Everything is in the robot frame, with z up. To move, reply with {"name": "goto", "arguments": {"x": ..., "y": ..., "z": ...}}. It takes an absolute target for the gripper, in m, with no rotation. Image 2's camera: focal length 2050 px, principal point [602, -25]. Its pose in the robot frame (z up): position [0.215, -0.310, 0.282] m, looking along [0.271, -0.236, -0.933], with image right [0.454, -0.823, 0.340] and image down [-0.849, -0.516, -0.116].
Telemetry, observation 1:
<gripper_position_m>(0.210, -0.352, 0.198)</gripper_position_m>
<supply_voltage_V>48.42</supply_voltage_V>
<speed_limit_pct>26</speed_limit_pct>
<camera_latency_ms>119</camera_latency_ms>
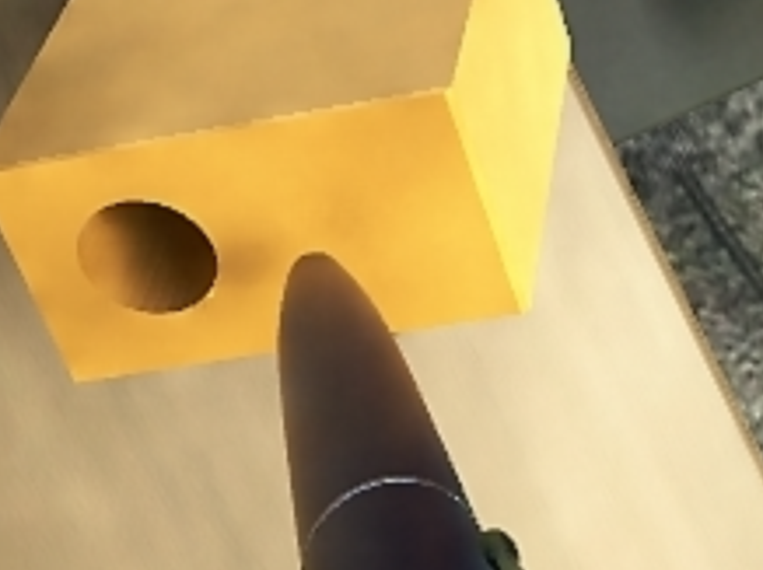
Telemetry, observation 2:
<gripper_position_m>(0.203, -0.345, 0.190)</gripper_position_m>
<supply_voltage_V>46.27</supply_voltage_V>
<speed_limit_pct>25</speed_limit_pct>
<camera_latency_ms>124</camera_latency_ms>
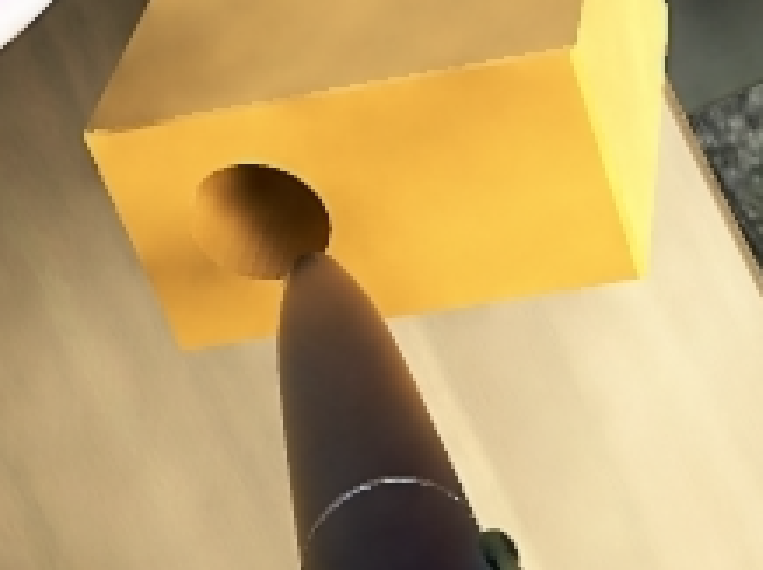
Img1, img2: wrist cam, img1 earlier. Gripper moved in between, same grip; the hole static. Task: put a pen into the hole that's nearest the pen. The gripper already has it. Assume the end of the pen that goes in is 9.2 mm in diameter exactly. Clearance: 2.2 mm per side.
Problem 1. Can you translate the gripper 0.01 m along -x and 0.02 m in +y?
{"name": "goto", "arguments": {"x": 0.193, "y": -0.325, "z": 0.190}}
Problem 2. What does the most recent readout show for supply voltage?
46.27 V
